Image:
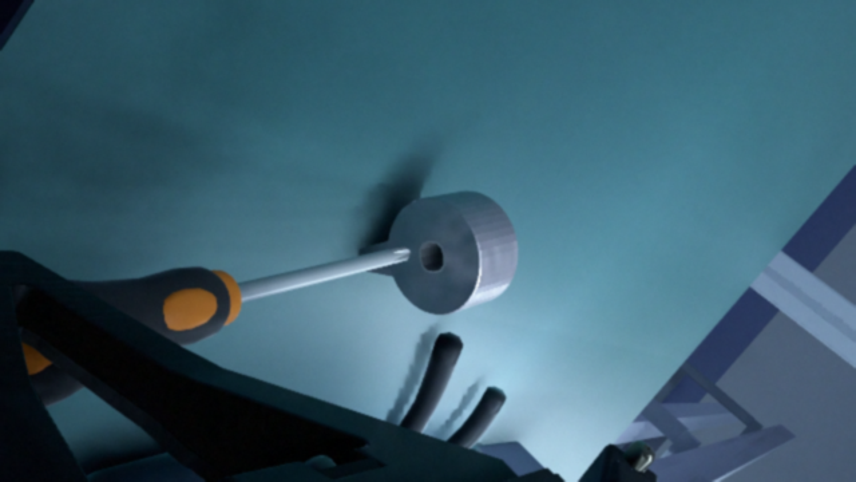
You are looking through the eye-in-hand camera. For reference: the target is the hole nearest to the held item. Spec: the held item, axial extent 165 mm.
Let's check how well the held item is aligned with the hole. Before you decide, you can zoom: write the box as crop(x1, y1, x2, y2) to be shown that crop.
crop(340, 190, 490, 340)
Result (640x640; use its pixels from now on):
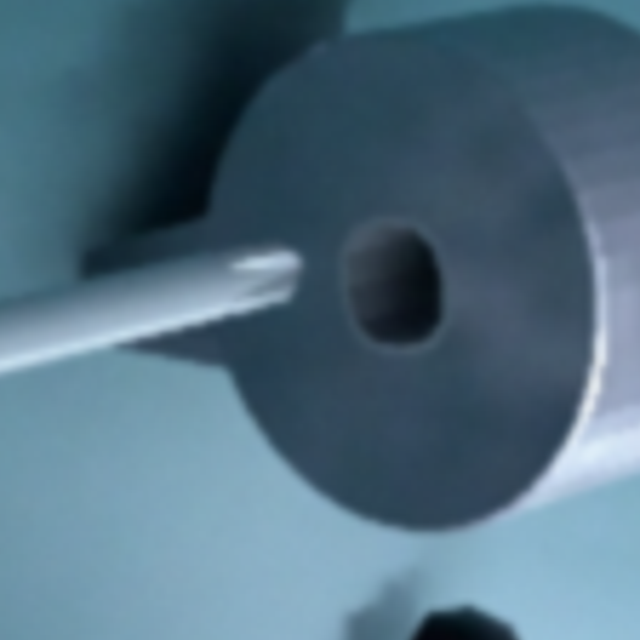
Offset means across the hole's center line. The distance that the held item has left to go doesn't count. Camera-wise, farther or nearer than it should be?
Farther
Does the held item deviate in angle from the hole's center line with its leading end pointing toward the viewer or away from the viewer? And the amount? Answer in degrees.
11° away
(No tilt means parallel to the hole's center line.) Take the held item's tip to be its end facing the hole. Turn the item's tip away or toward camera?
toward
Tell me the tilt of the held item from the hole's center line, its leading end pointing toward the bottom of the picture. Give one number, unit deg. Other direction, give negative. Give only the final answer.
0
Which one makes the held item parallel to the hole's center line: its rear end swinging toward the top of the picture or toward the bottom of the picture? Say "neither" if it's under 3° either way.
neither
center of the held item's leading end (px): [294, 266]
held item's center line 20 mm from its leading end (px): [136, 303]
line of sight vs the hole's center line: 40°
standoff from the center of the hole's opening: 1.9 mm
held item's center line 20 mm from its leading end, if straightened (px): [87, 316]
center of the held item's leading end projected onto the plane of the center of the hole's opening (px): [312, 261]
